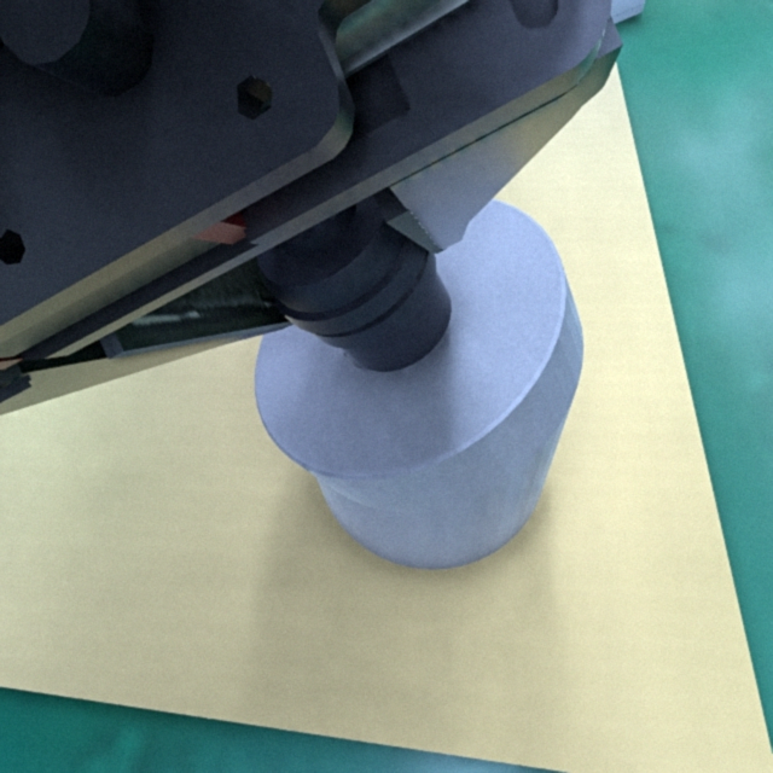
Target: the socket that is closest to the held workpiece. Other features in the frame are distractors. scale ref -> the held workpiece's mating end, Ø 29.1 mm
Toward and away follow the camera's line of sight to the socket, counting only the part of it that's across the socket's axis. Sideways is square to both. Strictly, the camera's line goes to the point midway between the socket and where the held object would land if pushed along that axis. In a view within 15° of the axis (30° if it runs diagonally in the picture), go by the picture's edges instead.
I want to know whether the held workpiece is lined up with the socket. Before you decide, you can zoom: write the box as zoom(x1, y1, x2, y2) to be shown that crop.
zoom(260, 170, 530, 440)
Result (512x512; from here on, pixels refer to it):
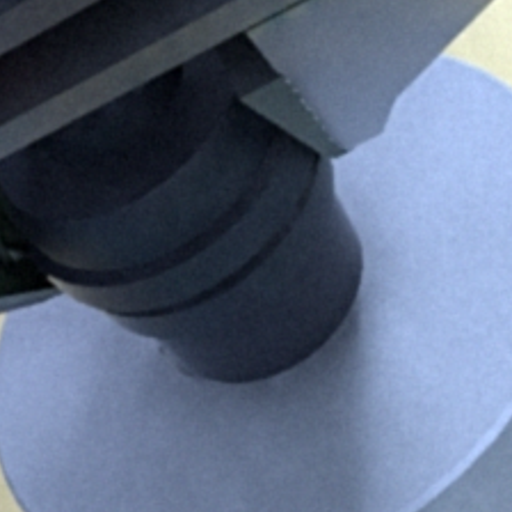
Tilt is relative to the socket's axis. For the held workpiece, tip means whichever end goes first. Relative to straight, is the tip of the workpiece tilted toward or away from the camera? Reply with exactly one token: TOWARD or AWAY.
AWAY
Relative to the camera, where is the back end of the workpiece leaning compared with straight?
Toward the camera
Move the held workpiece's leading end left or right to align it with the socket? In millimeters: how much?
1 mm left
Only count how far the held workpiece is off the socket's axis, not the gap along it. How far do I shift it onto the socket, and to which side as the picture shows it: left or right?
1 mm to the left
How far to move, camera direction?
4 mm away from the camera.
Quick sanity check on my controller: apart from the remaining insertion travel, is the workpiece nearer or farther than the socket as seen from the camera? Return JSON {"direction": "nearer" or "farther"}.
{"direction": "nearer"}
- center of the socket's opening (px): (250, 284)
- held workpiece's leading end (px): (258, 284)
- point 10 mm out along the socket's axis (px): (216, 239)
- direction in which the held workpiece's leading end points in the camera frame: [0.43, 0.43, 0.79]
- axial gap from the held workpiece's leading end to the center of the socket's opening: 3 mm
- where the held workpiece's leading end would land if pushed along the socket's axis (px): (269, 298)
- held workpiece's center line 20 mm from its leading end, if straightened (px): (184, 184)
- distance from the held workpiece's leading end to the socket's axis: 4 mm
